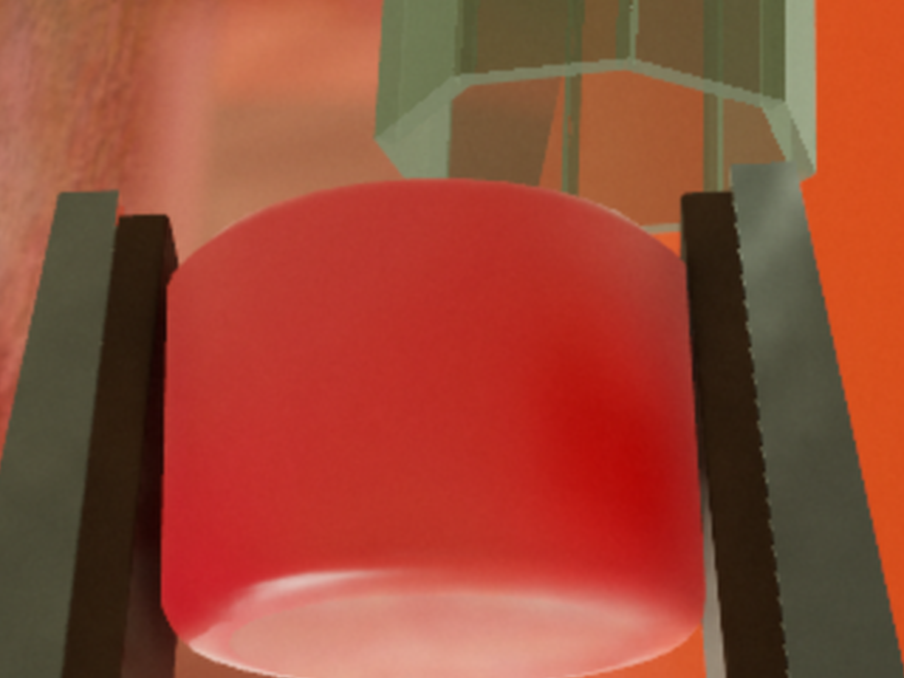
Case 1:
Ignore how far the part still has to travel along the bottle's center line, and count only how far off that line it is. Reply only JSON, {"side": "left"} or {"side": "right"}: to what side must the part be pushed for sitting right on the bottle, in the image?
{"side": "right"}

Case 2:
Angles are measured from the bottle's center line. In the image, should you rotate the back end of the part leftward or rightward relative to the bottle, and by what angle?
Leftward, 4°

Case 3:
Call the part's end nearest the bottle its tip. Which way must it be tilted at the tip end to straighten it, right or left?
right

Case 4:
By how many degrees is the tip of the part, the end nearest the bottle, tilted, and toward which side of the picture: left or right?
4° to the left

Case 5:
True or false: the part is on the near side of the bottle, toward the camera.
False

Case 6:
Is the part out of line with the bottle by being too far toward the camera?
No
